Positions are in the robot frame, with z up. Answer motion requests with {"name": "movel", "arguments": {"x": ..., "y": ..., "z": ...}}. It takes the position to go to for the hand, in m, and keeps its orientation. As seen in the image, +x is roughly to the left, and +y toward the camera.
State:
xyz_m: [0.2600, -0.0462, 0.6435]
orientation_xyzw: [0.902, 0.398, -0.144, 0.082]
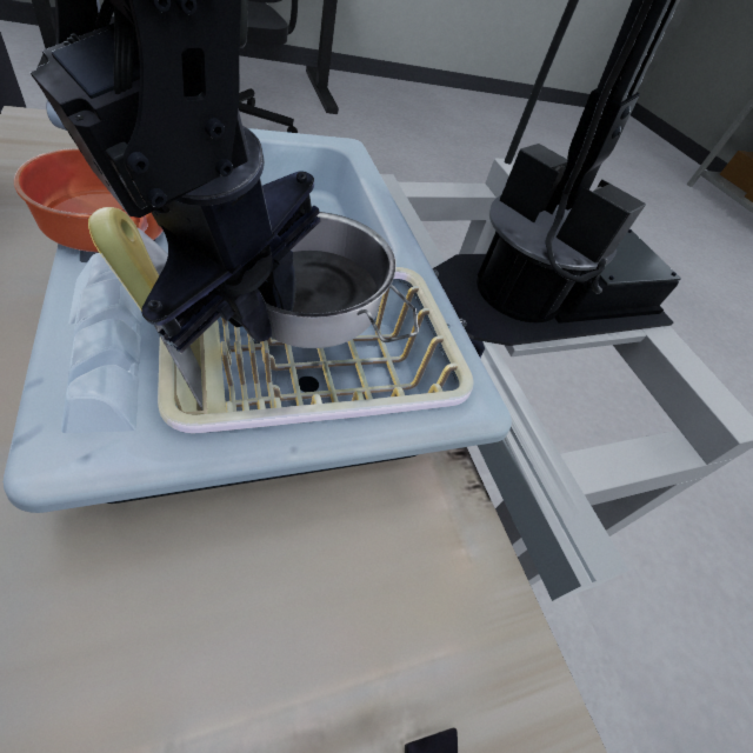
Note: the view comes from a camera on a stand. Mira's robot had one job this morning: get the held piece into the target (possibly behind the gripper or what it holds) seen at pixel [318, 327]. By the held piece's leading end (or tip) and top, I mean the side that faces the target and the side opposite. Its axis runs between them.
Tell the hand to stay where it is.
{"name": "movel", "arguments": {"x": 0.2600, "y": -0.0462, "z": 0.6435}}
